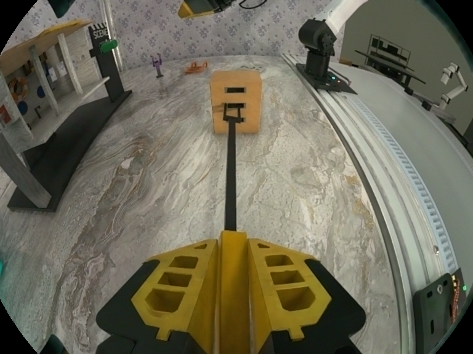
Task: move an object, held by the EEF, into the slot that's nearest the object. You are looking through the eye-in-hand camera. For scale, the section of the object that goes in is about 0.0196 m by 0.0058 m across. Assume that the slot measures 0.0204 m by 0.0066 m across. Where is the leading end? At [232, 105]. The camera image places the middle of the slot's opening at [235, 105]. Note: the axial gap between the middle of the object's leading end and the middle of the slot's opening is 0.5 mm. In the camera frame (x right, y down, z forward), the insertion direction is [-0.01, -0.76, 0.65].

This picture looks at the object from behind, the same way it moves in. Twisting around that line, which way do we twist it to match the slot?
Counterclockwise.
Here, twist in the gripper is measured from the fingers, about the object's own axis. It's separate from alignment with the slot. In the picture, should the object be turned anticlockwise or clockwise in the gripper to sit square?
anticlockwise
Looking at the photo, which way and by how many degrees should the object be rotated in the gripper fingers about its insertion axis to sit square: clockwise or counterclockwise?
counterclockwise, 13°
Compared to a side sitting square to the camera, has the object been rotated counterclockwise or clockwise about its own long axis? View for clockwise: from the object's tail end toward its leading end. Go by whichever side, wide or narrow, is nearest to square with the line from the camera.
Clockwise
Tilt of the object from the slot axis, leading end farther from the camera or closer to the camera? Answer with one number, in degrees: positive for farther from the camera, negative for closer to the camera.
1
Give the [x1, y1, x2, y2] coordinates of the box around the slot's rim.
[227, 103, 244, 108]
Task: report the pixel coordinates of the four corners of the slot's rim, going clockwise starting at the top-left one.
[227, 103], [244, 103], [244, 107], [227, 108]
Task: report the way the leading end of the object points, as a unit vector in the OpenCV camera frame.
[-0.01, -0.75, 0.66]
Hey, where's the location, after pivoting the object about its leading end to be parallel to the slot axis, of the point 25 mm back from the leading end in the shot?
[232, 116]
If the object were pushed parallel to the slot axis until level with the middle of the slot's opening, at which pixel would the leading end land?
[232, 105]
